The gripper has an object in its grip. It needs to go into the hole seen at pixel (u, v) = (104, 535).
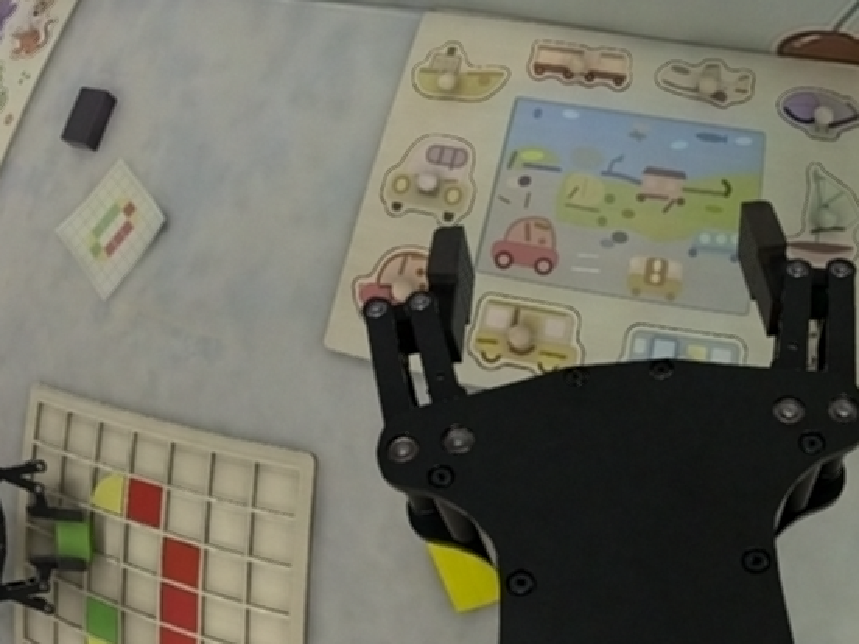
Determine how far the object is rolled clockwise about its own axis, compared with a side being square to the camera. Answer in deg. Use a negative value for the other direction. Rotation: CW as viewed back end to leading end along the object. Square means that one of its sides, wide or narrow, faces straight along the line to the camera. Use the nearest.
+9
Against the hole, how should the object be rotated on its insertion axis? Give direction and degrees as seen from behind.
Clockwise 11°
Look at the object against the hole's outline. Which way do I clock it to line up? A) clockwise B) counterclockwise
A
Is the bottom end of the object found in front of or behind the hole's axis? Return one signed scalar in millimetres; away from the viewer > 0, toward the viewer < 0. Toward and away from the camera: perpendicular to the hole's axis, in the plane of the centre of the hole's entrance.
+14.3
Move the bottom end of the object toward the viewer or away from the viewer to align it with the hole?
toward
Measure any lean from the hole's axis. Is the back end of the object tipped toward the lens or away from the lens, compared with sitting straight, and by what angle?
Toward the lens, 6°
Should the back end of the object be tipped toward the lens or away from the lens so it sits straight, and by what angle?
Away from the lens, 6°
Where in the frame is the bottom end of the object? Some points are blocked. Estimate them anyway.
(75, 538)
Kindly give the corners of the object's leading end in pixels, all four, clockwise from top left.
(59, 515), (90, 520), (93, 560), (61, 555)
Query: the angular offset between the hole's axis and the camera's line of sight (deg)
41°
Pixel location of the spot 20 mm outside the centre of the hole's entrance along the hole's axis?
(84, 536)
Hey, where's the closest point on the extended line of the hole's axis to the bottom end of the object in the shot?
(91, 536)
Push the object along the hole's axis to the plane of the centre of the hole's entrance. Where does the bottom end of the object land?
(88, 537)
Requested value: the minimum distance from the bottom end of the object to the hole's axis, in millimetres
14.3 mm
